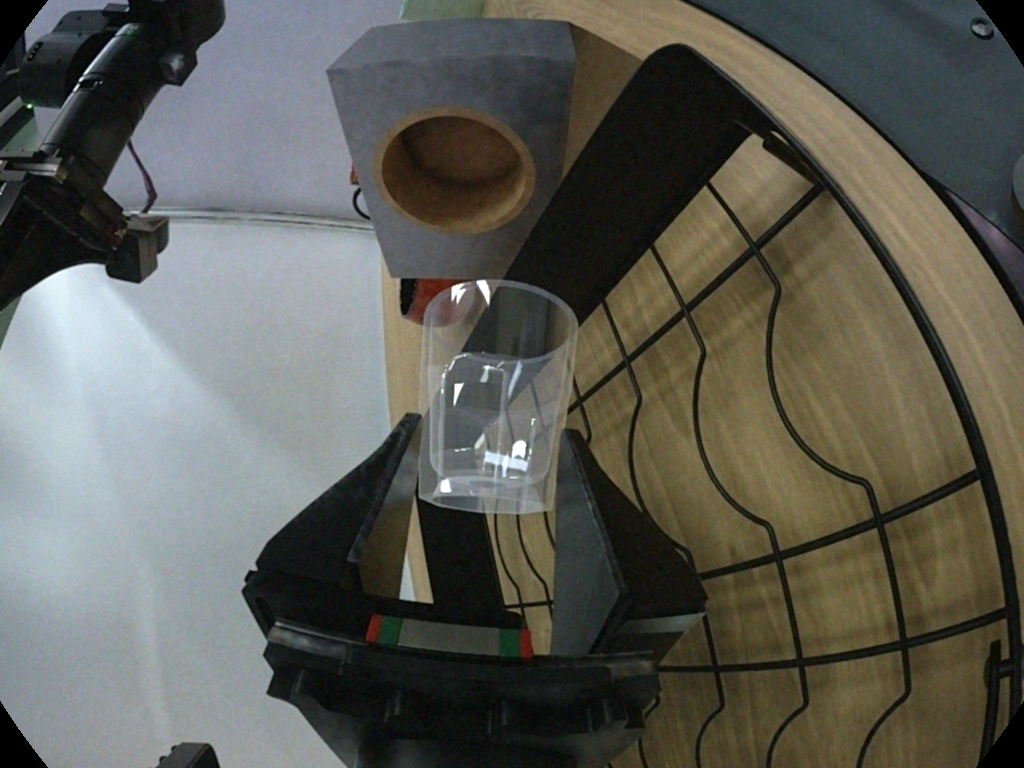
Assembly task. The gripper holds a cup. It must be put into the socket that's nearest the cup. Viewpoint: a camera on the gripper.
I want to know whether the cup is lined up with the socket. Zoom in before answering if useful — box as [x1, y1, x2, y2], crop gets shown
[300, 10, 860, 570]
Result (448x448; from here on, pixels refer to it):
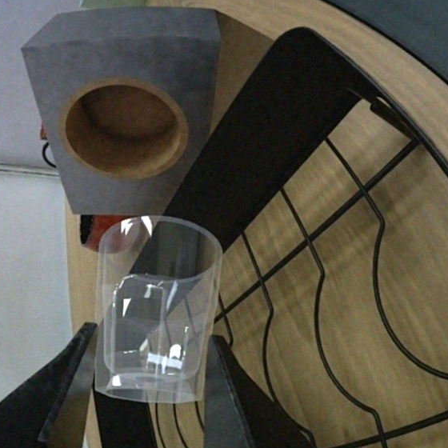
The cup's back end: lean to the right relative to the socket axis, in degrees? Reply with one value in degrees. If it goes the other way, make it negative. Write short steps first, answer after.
Leading end at (160, 254)
50 mm back along its center line: (152, 347)
If it were straight, that would be at (153, 347)
The difference has a component of 1.1 px to the left
At about 2.17 px/mm, that's 1.1 / 2.17 = 0.5 mm
Its back end leans asin(0.5 / 50) = 1° that way, so its leading end points to the right
Answer: -1
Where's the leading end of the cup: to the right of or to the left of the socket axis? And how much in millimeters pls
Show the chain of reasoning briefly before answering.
Leading end at (160, 254), socket at (121, 134)
Gap along the axis ≈ 59.8 mm
Pushed straight in, it lands at (166, 175)
Its miss has a component of 50.8 px to the right
Scale that way ≈ 1.69 px/mm
Offset = 50.8 / 1.69 = 30.1 mm
Answer: 30.1 mm right
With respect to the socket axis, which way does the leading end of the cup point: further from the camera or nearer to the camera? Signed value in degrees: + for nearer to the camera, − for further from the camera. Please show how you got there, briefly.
If it were straight, the cup would be seen about 57° from end-on
It's seen about 58° from end-on
Its back end leans 58 - 57 = 1° further from the camera, so its leading end points nearer to the camera
Answer: 1
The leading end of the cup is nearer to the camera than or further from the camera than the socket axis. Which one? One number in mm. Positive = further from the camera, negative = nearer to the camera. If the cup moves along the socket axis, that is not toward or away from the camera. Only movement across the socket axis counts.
27.6
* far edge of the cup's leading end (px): (153, 281)
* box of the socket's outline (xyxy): [65, 84, 179, 174]
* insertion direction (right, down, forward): [0.05, -0.90, 0.42]
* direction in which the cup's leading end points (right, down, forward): [0.06, -0.91, 0.41]
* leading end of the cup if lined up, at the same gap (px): (103, 214)
